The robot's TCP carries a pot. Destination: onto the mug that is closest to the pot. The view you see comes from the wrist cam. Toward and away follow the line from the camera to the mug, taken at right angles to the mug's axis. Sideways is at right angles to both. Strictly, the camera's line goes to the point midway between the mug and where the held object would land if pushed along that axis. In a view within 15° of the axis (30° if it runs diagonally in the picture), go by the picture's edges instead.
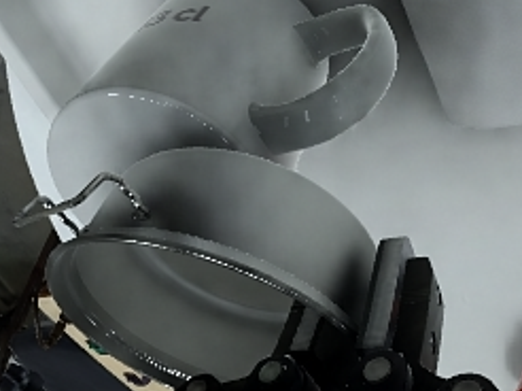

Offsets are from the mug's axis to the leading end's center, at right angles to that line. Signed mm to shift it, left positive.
33.6 mm
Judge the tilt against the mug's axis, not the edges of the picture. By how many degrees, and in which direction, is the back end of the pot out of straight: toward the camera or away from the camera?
5°, away from the camera
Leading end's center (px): [245, 244]
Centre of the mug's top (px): [151, 198]
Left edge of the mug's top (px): [44, 143]
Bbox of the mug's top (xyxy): [45, 91, 271, 277]
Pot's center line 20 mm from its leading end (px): [224, 296]
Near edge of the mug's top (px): [184, 108]
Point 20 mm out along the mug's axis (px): [125, 242]
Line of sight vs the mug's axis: 52°
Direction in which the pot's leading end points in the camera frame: [0.27, -0.74, 0.62]
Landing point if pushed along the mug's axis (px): [248, 236]
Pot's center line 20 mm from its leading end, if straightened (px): [225, 293]
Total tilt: 5°
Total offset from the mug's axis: 33.9 mm
